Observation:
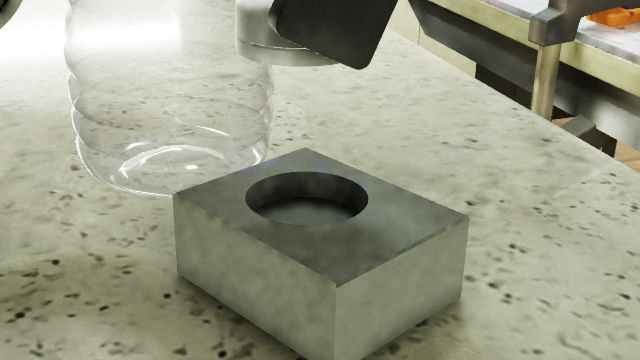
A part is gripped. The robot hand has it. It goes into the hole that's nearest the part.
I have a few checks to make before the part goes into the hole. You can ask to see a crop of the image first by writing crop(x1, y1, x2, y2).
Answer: crop(160, 0, 460, 300)
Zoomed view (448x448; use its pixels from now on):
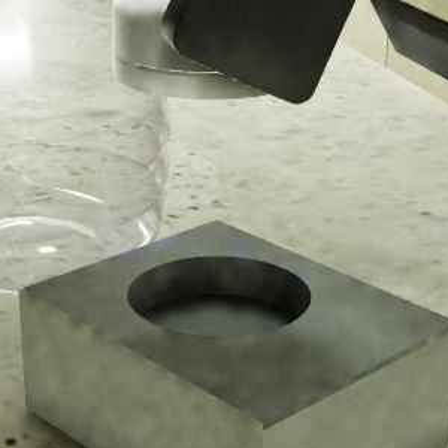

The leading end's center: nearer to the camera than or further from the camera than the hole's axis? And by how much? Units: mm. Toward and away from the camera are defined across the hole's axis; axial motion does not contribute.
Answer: 1.2 mm nearer

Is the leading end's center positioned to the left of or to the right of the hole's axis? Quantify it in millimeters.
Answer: 1.7 mm left
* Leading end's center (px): (211, 75)
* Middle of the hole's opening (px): (219, 293)
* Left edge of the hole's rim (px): (127, 292)
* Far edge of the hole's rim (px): (219, 255)
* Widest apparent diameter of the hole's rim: 184 px
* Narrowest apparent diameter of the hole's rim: 80 px
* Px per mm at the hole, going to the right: 6.3
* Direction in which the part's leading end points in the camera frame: [-0.02, 0.91, 0.42]
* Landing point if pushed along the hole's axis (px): (208, 296)
